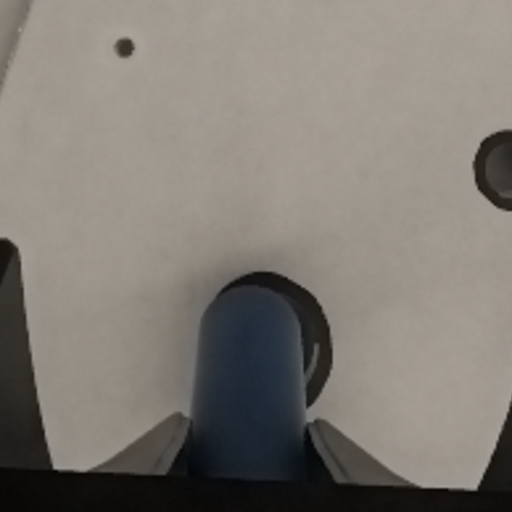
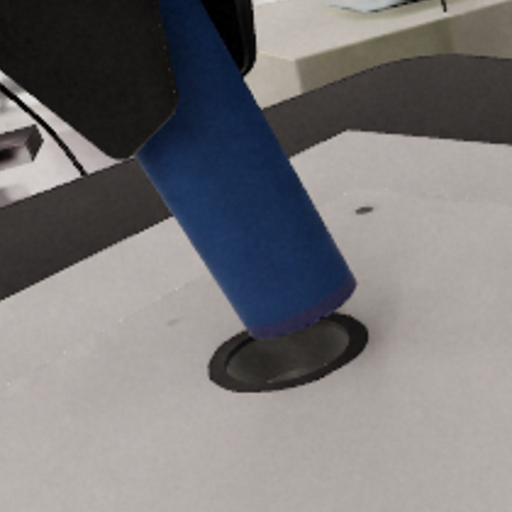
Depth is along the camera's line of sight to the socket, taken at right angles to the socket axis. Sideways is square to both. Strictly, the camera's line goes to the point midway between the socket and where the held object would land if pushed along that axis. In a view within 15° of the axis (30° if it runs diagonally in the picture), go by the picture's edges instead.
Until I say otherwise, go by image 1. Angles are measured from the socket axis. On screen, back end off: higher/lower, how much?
Lower, 15°
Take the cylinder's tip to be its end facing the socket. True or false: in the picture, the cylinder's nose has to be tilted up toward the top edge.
False
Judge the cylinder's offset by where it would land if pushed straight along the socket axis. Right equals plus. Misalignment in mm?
-2 mm
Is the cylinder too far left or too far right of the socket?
left
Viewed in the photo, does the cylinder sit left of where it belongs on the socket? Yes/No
Yes
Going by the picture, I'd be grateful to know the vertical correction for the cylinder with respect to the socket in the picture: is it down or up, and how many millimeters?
Down, 3 mm
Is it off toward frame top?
Yes
